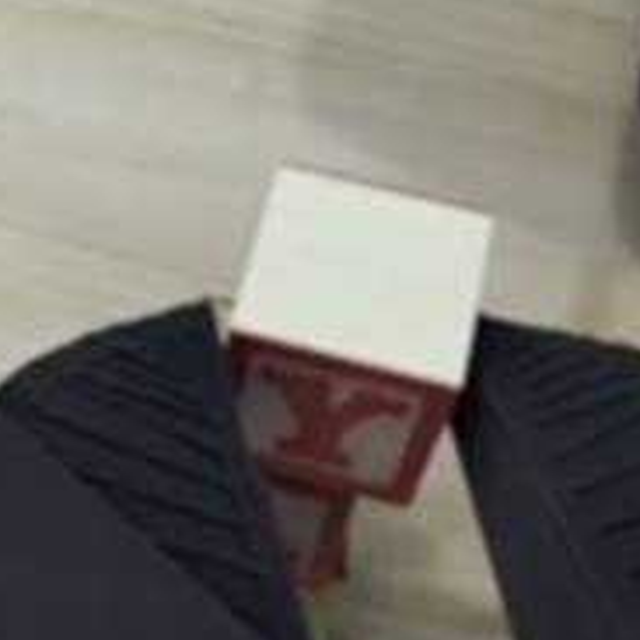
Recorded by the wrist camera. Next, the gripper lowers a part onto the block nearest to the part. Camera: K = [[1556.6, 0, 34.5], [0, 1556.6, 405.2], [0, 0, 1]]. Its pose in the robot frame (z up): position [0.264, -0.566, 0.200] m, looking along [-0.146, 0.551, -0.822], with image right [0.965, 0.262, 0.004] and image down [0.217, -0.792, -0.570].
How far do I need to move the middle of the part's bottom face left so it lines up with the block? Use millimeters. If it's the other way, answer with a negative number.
7.4
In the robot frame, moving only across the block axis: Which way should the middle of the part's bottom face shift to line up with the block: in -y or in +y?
+y
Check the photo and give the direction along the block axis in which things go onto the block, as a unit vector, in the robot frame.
[0.00, 0.00, -1.00]
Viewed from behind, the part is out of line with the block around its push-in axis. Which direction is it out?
Clockwise
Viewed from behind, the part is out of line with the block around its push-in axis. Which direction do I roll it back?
Counterclockwise
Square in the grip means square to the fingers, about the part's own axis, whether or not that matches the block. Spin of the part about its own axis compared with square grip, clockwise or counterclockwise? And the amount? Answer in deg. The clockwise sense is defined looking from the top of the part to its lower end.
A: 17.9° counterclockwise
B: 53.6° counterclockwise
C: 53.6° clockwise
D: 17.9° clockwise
D
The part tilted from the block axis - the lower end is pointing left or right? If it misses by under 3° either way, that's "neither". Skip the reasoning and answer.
neither
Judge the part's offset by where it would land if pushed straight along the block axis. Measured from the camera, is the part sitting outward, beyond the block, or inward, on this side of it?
Inward
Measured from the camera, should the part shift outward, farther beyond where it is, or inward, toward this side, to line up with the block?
Outward
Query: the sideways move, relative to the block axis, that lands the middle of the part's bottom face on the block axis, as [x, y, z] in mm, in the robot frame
[-7.3, 2.2, 0.0]
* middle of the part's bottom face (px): (325,396)
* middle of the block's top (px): (274,390)
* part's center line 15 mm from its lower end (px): (345,334)
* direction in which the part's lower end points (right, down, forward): [-0.02, 0.56, 0.83]
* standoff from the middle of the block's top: 4.2 mm
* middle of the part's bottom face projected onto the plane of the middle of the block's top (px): (321,413)
